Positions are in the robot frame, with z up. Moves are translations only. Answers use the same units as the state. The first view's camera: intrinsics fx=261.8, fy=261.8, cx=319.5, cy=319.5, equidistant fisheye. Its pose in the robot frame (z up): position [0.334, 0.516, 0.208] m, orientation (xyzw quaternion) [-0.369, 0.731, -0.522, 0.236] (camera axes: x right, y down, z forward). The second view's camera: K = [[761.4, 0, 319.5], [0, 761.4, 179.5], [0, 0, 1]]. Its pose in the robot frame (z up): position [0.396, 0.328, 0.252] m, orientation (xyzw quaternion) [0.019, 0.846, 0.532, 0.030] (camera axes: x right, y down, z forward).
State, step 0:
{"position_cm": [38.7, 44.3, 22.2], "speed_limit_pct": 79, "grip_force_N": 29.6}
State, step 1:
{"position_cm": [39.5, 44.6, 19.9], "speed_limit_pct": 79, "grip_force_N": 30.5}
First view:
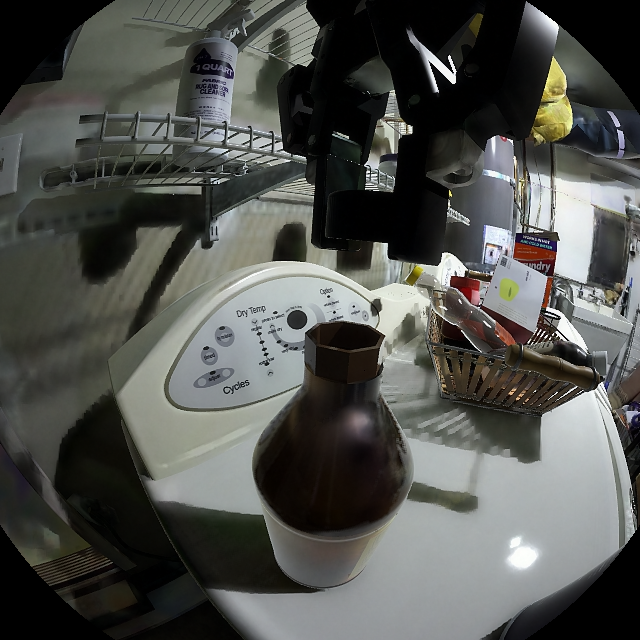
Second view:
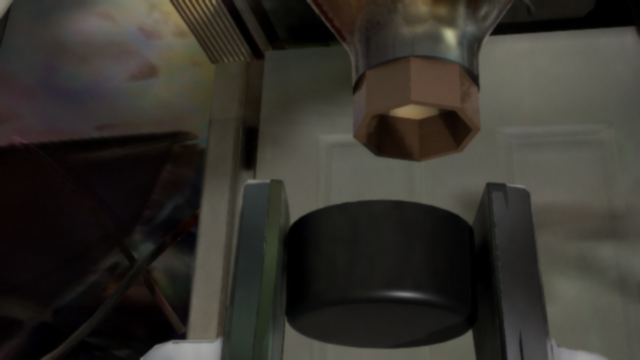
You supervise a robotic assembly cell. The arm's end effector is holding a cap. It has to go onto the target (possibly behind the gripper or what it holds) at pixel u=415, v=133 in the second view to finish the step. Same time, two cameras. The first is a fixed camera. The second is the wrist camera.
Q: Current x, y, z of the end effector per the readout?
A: [39.5, 44.6, 19.9]
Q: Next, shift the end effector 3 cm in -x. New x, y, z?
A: [36.5, 44.6, 19.9]
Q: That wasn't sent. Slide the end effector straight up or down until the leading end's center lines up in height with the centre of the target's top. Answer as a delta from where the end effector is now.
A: [0.0, 0.0, -2.9]
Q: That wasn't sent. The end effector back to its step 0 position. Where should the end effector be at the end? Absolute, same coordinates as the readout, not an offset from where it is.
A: [38.7, 44.3, 22.2]
